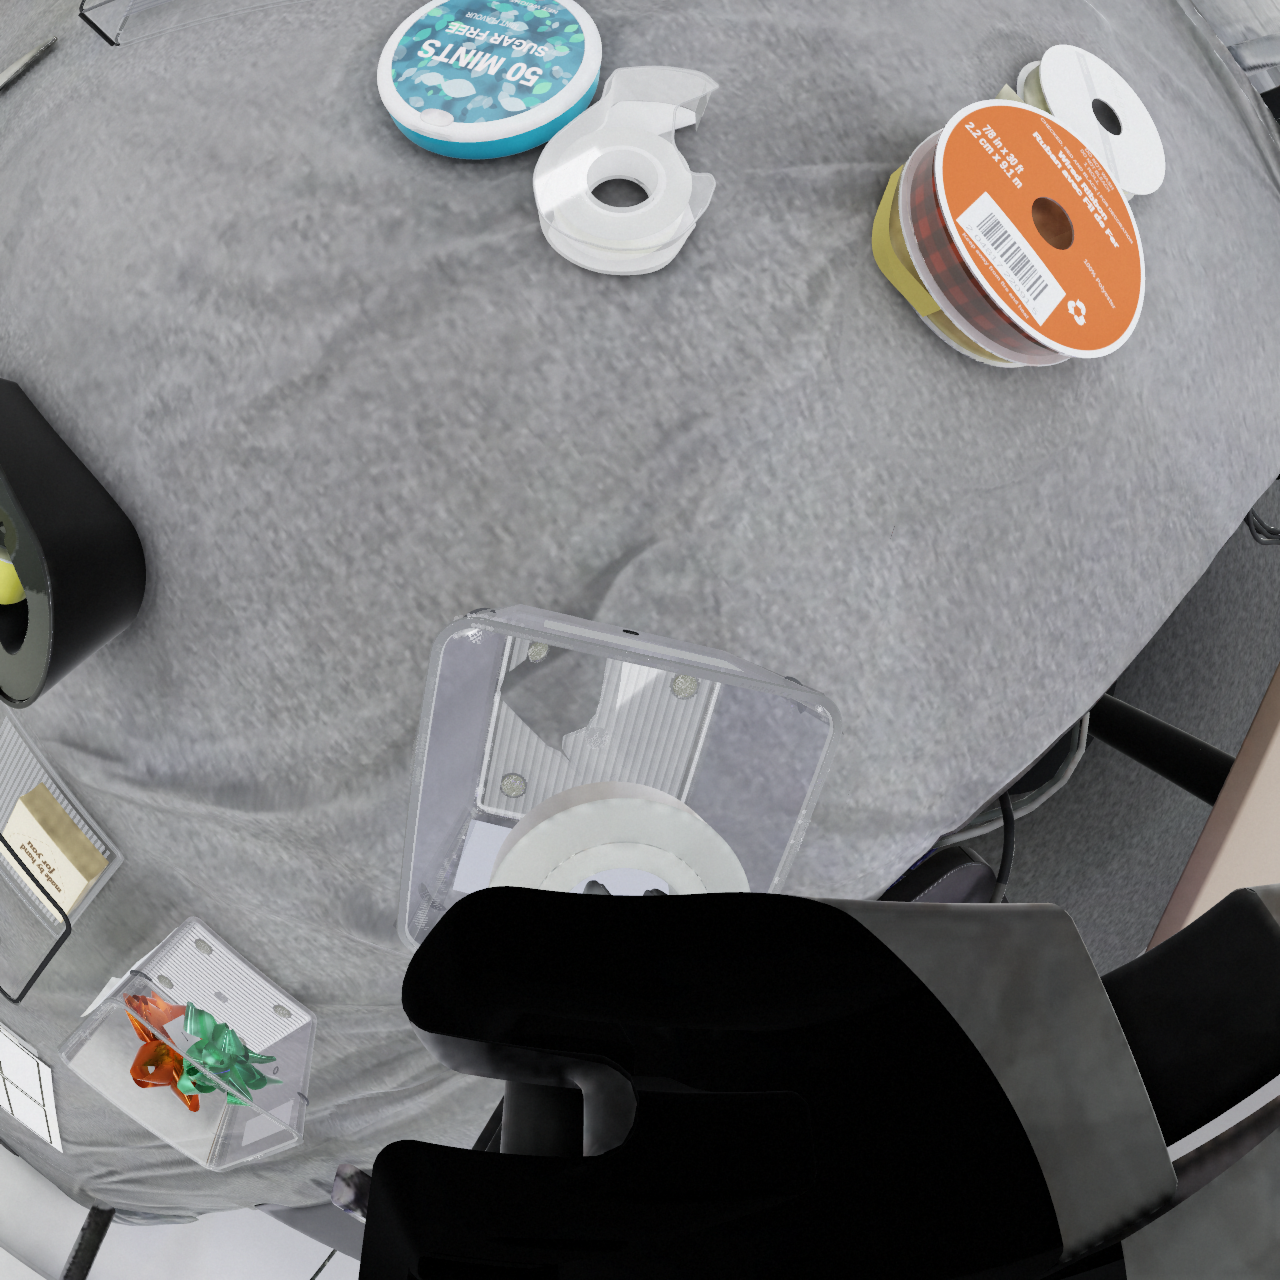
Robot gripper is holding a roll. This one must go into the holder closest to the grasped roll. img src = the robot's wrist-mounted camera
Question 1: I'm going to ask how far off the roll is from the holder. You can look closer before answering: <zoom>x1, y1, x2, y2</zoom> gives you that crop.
<zoom>370, 440, 1030, 1100</zoom>
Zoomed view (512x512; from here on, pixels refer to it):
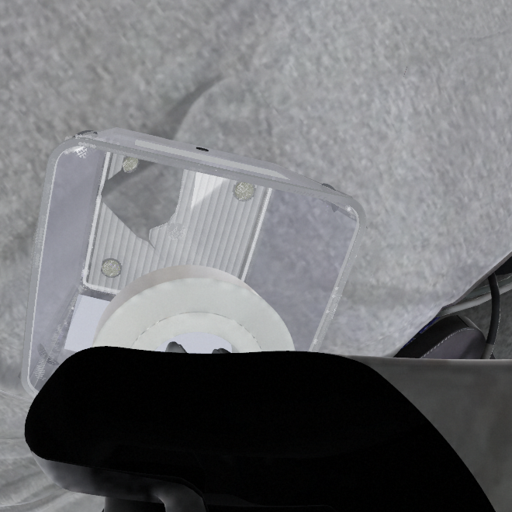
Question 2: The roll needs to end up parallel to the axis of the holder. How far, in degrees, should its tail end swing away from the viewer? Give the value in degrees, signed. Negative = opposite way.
16
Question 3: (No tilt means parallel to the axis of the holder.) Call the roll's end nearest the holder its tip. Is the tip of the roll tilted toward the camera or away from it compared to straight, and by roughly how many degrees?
Away from the camera, 16°
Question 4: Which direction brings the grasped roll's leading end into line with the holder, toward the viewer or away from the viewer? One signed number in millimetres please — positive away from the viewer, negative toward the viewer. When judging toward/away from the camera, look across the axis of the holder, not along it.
-0.4
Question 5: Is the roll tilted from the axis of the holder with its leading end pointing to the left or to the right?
Left
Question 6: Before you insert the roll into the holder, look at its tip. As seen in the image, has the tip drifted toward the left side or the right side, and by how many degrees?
The left side, 5 degrees
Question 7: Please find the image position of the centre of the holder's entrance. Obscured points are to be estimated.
[183, 315]
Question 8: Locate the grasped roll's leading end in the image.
[186, 354]
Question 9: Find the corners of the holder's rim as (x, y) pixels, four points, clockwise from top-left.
[58, 140], [366, 208], [275, 431], [25, 394]
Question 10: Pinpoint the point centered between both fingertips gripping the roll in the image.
[193, 356]
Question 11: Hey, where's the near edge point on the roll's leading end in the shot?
[176, 265]
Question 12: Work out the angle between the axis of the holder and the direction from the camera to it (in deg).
32 deg
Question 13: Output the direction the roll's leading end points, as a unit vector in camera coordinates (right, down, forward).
[-0.16, 0.04, 0.99]
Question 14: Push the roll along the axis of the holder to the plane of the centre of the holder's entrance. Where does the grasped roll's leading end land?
[183, 316]
